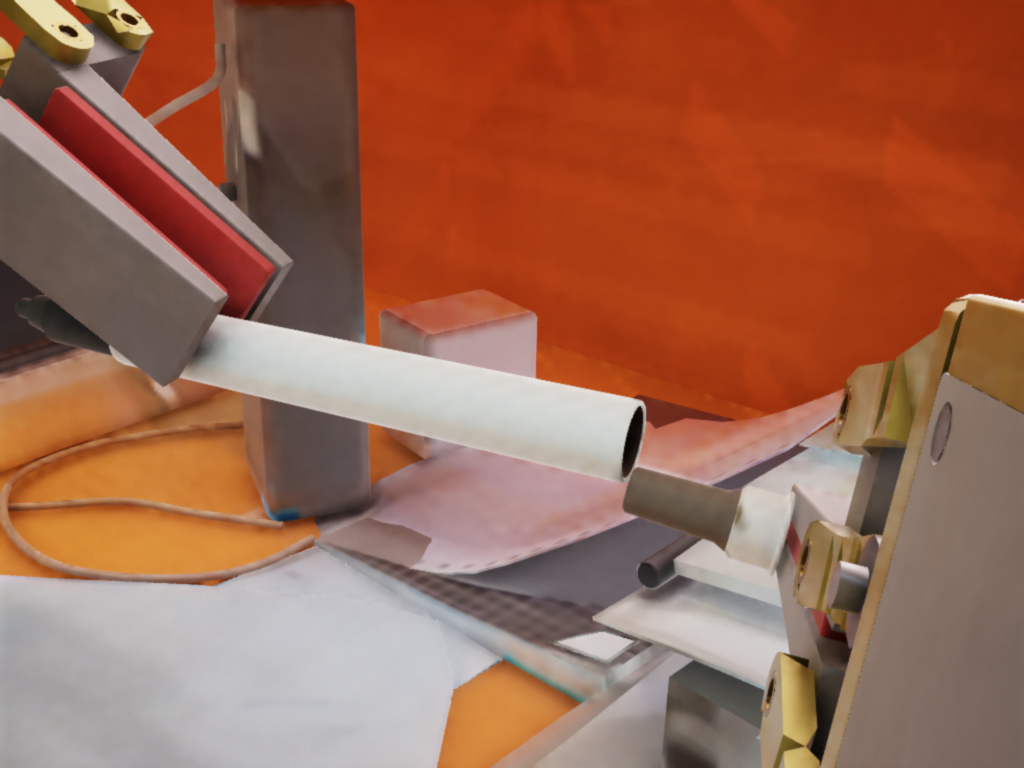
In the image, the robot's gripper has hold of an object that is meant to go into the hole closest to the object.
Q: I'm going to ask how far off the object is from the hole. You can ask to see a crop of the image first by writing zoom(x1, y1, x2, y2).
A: zoom(500, 320, 820, 640)
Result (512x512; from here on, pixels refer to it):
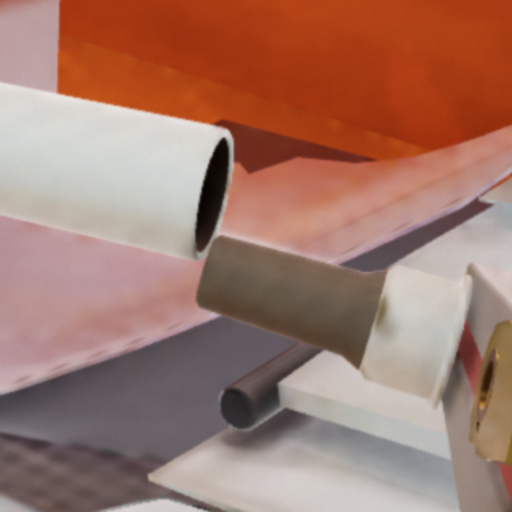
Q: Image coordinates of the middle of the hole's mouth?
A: (213, 195)
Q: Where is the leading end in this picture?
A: (204, 269)
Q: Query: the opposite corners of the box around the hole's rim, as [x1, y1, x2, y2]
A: [195, 137, 230, 253]
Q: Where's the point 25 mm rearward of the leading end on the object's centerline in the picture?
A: (431, 337)
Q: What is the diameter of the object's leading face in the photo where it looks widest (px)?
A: 76 px
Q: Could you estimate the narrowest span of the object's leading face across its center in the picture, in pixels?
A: 4 px
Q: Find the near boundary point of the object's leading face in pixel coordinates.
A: (202, 270)
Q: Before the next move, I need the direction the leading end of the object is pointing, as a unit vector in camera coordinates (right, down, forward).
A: [-0.95, -0.28, 0.17]
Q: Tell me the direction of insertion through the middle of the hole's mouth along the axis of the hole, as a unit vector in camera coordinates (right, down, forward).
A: [-0.93, -0.19, 0.32]
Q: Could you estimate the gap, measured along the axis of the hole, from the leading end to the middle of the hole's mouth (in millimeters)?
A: 1 mm
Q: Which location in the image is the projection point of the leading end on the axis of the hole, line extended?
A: (225, 197)
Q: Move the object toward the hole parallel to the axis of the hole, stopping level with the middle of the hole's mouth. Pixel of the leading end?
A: (193, 267)
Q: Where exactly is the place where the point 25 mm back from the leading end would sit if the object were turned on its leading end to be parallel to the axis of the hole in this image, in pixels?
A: (433, 321)
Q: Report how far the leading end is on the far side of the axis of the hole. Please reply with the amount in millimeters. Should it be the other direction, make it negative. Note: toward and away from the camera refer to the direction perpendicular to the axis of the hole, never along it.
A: -2
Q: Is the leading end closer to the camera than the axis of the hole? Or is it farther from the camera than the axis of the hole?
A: closer
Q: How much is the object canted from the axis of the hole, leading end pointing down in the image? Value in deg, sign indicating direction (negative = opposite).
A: -4
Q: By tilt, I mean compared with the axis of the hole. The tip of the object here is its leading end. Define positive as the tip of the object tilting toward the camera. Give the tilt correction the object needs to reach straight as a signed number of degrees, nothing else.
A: -9
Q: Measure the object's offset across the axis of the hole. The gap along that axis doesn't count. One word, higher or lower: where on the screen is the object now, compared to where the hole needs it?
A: lower
